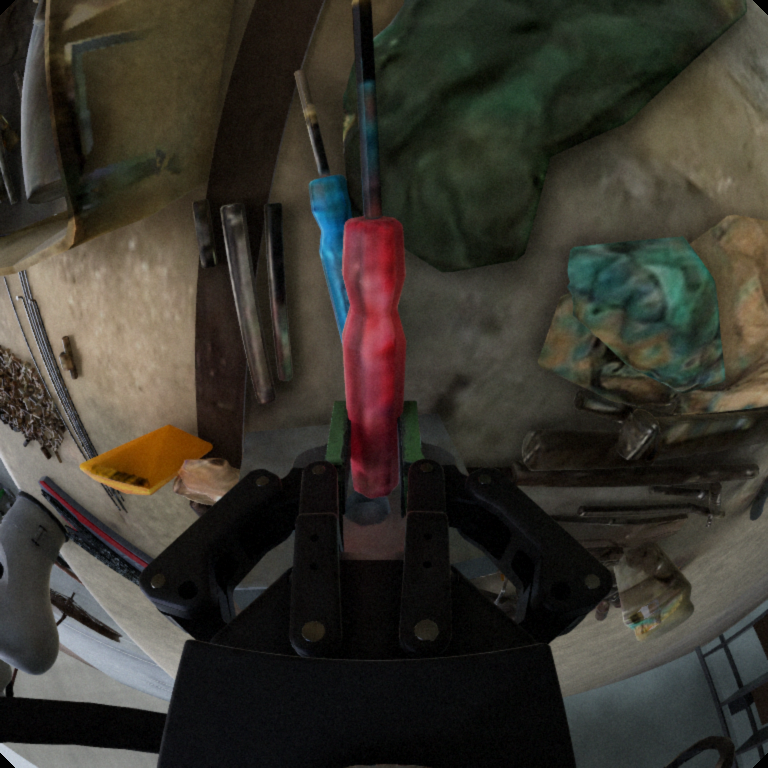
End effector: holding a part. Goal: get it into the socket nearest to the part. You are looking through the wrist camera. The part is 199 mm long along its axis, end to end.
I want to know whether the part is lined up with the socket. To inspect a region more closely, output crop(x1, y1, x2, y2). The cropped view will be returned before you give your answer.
crop(220, 350, 460, 590)
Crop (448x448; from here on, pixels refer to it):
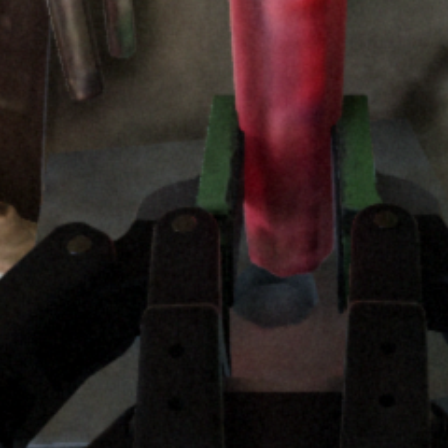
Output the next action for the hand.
Tilt the part's rear end 3 degrees away from the camera, pivoting on its leading end. Move the part 4.7 mm left and 3.4 mm towards the camera. Then guide it straight in.
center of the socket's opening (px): [273, 293]
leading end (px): [290, 247]
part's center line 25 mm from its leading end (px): [288, 181]
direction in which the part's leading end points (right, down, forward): [0.00, 0.82, 0.57]
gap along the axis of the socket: 15.3 mm
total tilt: 3 degrees
